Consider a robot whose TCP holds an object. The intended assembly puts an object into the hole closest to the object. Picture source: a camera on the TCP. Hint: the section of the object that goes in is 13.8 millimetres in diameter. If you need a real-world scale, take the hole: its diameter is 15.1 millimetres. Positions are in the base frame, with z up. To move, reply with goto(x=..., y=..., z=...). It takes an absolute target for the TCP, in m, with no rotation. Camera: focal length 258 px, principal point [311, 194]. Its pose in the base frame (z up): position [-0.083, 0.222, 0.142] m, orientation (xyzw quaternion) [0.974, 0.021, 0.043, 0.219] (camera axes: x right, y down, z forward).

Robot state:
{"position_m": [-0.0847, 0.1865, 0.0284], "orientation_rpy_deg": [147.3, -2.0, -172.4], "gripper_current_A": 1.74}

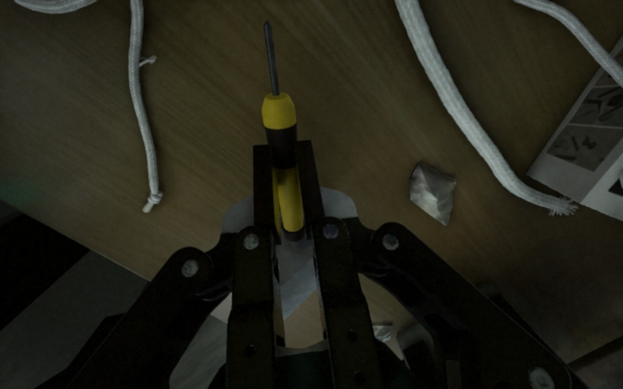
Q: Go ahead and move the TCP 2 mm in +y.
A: goto(x=-0.0847, y=0.1885, z=0.0284)
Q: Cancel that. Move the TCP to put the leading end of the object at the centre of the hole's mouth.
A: goto(x=-0.0798, y=0.1817, z=0.0236)
